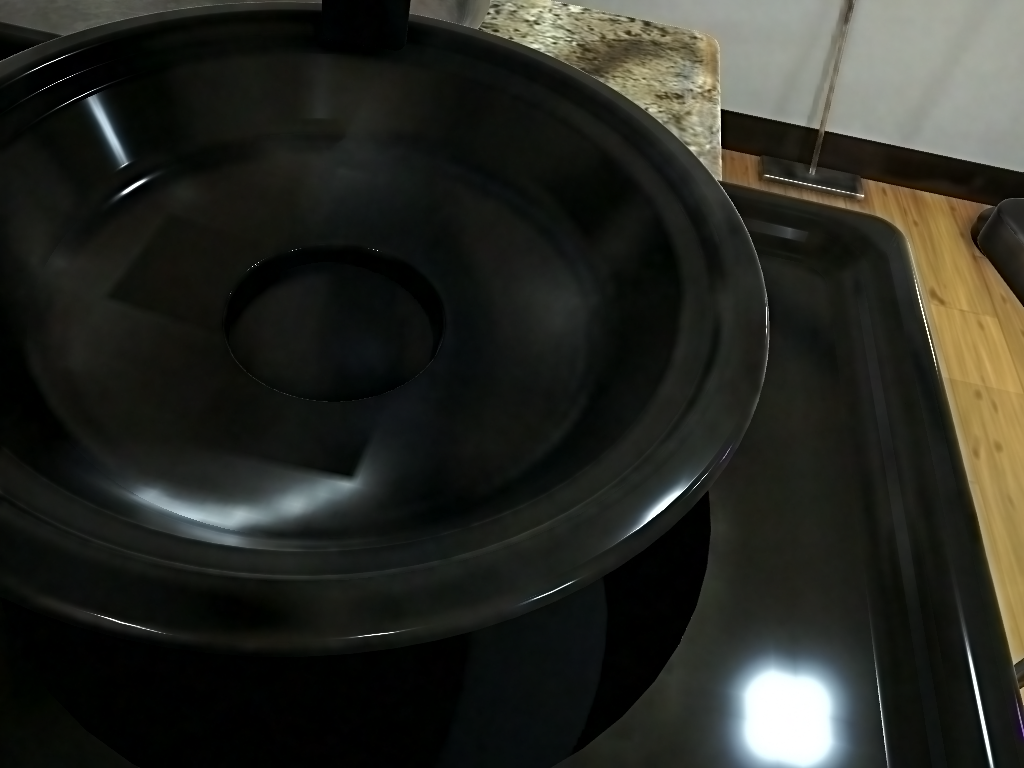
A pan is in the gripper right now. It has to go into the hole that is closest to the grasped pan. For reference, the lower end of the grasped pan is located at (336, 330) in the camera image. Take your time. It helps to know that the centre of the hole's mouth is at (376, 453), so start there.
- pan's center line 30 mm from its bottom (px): (335, 227)
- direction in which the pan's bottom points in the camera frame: [-0.15, 0.66, 0.73]
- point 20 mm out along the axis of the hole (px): (377, 398)
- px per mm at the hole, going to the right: 4.1
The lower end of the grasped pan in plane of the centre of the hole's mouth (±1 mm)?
no
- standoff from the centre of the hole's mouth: 26 mm
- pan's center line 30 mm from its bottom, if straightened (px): (334, 225)
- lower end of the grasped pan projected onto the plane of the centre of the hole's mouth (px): (338, 404)
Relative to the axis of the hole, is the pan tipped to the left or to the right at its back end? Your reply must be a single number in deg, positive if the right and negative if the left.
+1
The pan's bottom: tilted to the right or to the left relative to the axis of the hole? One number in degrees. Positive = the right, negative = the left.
-1
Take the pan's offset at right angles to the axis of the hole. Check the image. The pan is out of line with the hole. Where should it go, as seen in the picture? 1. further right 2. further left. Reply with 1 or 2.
1
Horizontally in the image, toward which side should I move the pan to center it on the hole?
The right.
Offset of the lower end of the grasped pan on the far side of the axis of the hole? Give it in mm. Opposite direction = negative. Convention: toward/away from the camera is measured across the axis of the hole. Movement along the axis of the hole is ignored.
+16
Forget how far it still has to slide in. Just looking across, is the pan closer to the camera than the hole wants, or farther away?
farther away
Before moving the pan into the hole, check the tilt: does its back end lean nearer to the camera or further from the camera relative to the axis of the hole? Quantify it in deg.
nearer, 1°
